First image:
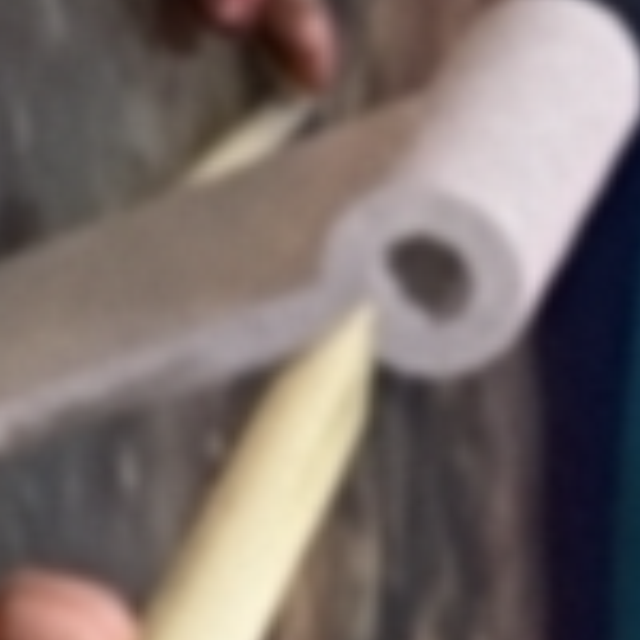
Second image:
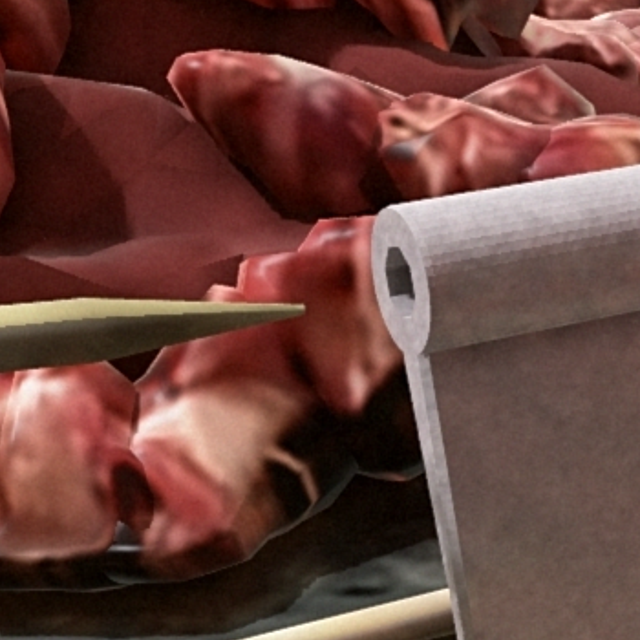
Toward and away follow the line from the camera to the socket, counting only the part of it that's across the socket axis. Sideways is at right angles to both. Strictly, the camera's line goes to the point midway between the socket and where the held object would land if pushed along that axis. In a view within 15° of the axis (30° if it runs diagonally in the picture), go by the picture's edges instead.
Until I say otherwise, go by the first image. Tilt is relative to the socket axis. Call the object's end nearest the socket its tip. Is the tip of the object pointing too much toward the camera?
No

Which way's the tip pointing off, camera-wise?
Away from the camera.

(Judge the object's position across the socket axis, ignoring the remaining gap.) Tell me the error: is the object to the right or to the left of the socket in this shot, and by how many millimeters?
To the left, 1.7 millimeters

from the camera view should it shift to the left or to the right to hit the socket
to the right

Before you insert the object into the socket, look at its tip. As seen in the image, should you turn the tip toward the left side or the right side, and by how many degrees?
The right side, 2 degrees

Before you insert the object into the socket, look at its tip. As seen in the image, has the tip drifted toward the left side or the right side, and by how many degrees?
The left side, 2 degrees
